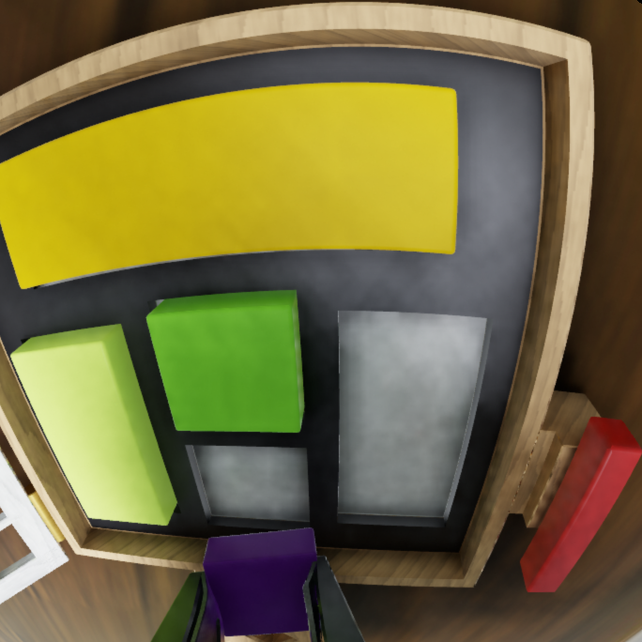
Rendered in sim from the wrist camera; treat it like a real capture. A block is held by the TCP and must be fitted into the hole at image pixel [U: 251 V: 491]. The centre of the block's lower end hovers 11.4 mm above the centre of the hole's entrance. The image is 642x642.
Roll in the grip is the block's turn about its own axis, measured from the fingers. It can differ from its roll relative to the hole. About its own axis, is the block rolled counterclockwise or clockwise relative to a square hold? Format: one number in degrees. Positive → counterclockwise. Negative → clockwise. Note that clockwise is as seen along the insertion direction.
-1
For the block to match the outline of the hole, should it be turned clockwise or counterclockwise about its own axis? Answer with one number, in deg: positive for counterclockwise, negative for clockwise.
-4
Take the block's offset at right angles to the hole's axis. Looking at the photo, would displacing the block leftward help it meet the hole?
Yes
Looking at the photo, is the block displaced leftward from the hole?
No
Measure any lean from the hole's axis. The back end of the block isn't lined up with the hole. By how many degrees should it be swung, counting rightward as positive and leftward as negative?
-6°
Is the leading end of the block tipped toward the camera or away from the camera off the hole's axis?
away
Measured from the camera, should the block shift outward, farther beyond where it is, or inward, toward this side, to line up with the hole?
Inward
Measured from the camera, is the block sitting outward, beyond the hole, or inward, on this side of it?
Outward
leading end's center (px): [267, 571]
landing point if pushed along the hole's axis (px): [273, 539]
